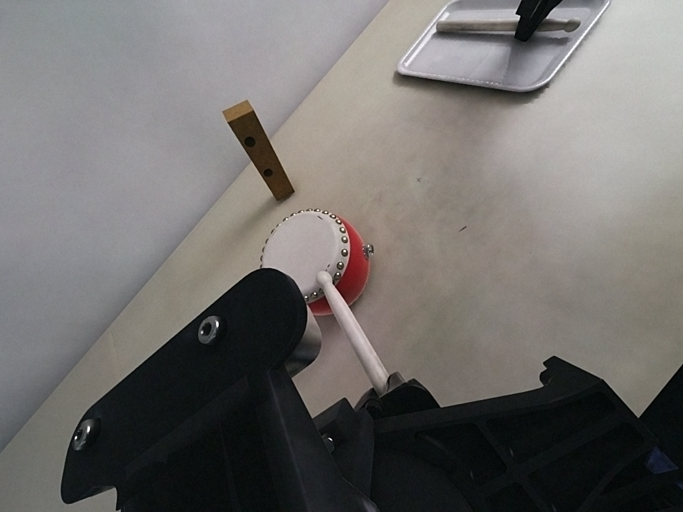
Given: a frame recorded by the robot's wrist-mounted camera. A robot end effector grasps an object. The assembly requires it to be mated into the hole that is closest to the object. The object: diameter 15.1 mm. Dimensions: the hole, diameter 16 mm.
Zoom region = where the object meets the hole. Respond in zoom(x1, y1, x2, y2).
zoom(160, 90, 440, 370)
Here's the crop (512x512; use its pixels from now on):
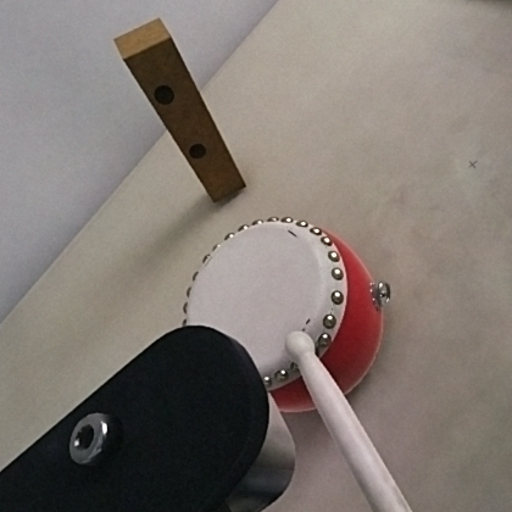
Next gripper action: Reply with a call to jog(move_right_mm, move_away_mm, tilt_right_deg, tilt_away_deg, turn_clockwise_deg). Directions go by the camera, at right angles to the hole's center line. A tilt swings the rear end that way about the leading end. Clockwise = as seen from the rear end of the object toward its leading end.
jog(0.0, 0.1, -1, 1, 0)
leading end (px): (291, 334)
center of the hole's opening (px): (164, 95)
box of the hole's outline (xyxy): [154, 85, 174, 104]
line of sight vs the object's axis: 61°
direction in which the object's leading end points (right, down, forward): [-0.48, -0.72, 0.50]
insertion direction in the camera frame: [-0.46, -0.75, 0.48]
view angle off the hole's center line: 28°
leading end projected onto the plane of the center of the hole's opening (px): (164, 95)
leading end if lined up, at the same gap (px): (292, 334)
